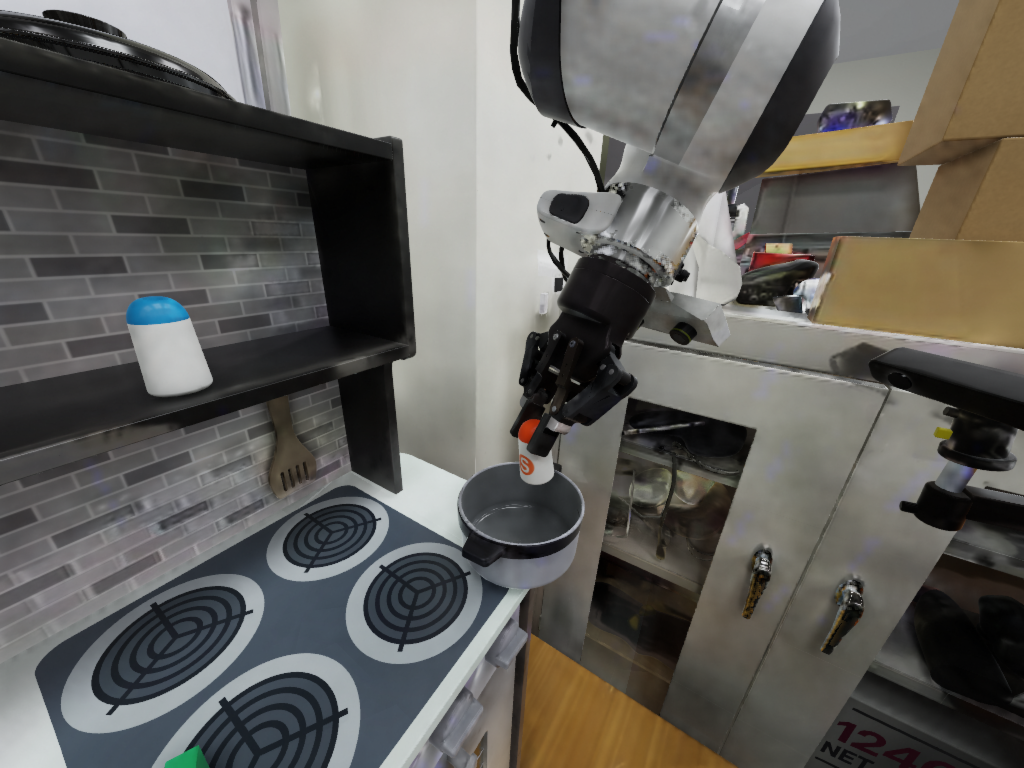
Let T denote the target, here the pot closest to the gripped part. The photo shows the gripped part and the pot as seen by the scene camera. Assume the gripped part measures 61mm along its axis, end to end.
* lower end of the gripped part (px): (537, 474)
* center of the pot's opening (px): (521, 497)
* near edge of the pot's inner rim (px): (517, 543)
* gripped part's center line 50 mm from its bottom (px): (533, 431)
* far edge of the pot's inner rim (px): (524, 463)
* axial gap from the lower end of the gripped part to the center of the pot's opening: 23.6 mm
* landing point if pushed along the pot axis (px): (535, 494)
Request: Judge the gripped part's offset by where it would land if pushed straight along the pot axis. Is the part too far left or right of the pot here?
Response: right
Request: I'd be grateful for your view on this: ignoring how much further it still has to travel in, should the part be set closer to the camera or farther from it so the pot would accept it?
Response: closer
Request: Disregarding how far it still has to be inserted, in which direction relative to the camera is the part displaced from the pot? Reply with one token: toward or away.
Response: away
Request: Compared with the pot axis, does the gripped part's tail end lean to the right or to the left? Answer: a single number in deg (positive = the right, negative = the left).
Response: -7
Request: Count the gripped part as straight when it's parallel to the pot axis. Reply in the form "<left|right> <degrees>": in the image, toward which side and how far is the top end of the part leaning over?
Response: left 7
